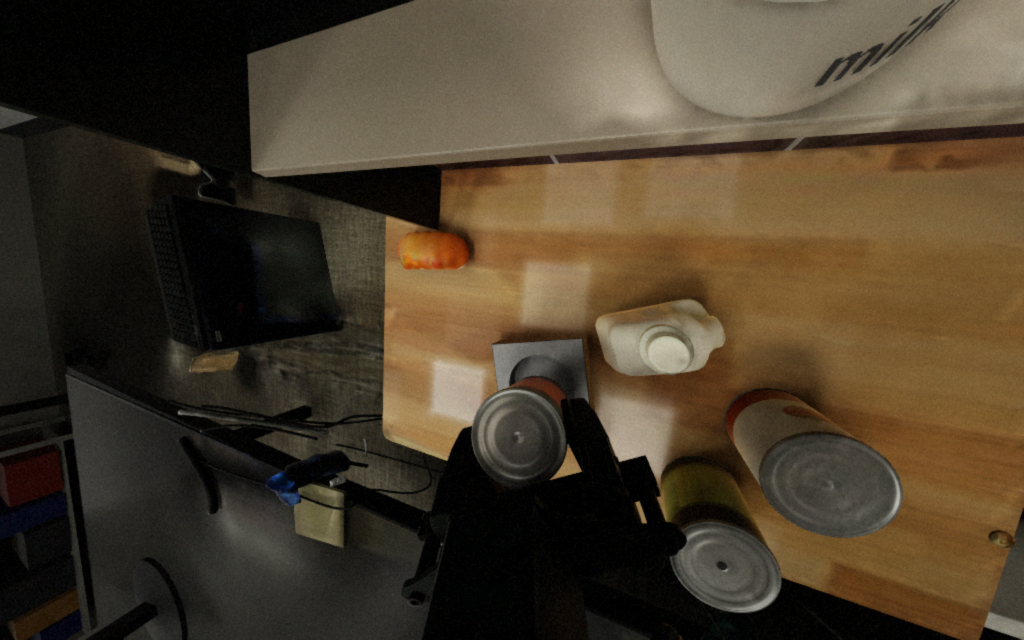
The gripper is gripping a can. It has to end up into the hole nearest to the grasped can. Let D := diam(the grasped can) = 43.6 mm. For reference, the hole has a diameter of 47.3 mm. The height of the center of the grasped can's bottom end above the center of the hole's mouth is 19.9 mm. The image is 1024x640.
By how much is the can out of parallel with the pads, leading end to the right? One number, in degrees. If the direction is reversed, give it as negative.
-1
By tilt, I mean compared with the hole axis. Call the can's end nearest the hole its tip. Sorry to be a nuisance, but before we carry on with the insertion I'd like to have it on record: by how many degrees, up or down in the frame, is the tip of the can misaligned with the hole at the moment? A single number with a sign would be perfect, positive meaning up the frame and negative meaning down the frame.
-11°
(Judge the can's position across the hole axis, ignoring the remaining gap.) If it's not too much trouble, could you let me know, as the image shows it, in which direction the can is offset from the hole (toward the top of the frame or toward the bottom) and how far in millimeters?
Toward the bottom of the frame, 8 mm
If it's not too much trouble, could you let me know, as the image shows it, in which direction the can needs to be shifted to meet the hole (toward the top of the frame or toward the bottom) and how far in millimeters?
Toward the top of the frame, 8 mm
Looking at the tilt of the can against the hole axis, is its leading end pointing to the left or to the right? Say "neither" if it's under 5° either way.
left
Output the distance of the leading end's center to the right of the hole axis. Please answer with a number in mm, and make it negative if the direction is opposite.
4
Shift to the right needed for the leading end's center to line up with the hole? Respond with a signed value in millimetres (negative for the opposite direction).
-4
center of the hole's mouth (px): [540, 388]
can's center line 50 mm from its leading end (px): [522, 431]
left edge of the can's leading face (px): [504, 405]
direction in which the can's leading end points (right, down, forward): [0.23, 0.09, 0.97]
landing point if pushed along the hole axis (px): [546, 399]
